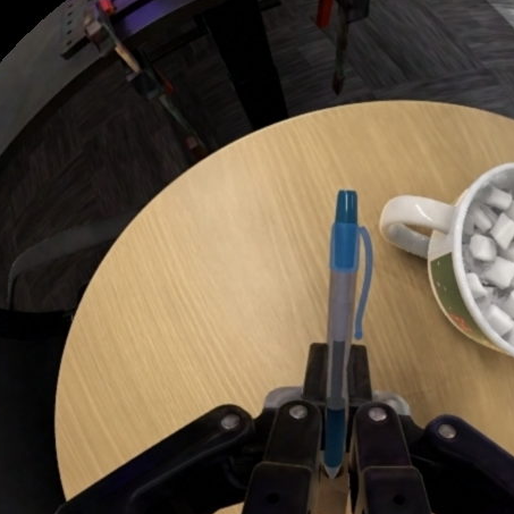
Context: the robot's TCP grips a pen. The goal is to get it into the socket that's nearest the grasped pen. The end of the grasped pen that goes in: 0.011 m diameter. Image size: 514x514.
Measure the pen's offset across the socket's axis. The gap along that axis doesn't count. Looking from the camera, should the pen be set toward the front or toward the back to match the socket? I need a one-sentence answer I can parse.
It should be set toward the back.

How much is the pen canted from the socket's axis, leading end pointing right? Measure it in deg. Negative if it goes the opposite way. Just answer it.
0

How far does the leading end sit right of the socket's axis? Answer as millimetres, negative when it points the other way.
-0.2

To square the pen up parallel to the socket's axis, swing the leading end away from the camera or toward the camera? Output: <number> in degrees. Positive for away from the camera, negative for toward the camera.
0
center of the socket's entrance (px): [332, 469]
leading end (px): [331, 477]
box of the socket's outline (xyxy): [321, 460, 344, 478]
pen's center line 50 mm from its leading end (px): [335, 407]
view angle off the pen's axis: 37°
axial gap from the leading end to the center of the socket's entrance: 1.0 mm
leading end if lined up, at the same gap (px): [332, 468]
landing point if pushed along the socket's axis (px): [331, 478]
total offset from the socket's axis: 6.8 mm
